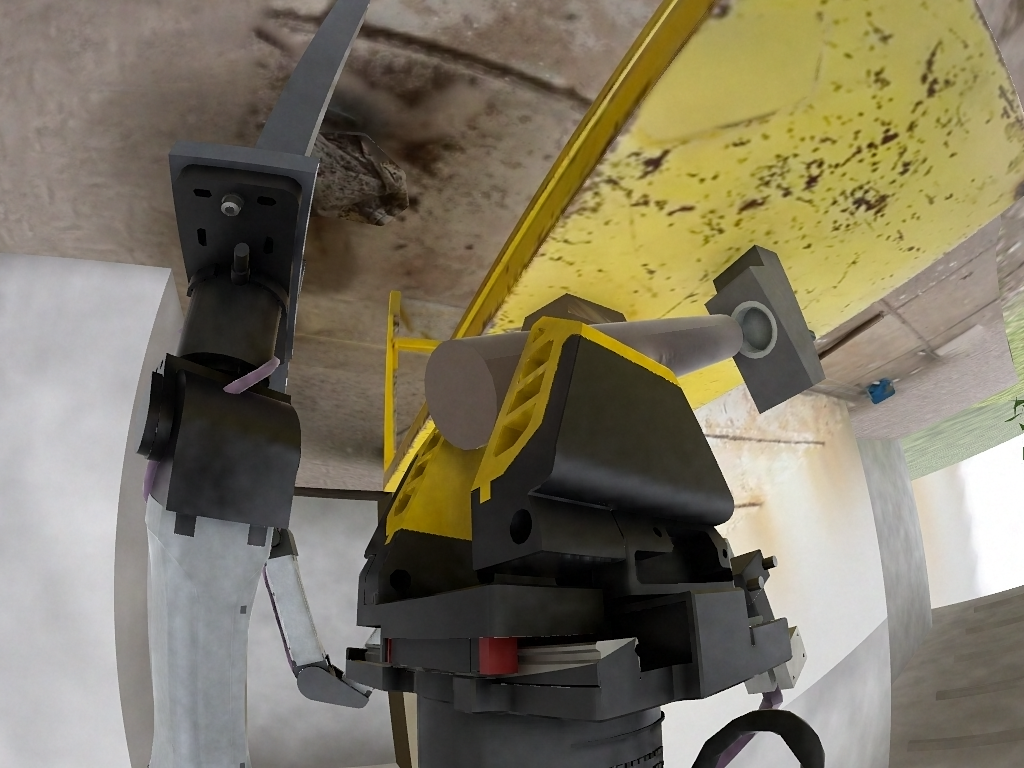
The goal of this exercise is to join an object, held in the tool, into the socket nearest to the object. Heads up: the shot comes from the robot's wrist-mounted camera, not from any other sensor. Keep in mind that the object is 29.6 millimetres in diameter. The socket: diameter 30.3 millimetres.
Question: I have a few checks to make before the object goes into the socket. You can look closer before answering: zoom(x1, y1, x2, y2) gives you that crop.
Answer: zoom(590, 210, 820, 440)
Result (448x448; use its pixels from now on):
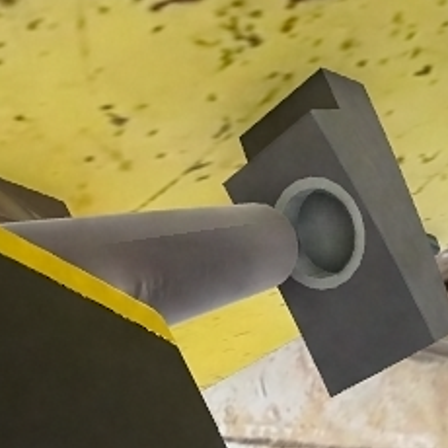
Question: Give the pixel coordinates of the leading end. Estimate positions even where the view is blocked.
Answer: (257,247)
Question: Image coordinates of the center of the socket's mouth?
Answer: (316,233)
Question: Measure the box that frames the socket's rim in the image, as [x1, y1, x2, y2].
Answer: [279, 188, 355, 278]
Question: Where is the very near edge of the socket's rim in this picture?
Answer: (354,224)
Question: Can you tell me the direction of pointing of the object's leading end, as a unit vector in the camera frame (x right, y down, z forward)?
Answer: [0.69, -0.15, 0.71]
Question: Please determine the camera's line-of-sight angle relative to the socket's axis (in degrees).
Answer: 31°
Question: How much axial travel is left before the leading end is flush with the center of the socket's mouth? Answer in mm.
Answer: 9 mm
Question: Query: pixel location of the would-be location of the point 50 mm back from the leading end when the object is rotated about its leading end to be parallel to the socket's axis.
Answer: (166,268)
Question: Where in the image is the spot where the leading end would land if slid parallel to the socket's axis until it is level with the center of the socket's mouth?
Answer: (270,244)
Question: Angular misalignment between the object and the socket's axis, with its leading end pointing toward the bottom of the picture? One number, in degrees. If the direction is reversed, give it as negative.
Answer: 0
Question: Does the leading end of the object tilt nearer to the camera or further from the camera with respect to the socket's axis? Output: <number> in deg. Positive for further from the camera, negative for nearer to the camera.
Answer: 17
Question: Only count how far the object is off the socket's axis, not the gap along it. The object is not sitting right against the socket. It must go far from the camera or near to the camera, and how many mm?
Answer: Near to the camera, by 20 mm.
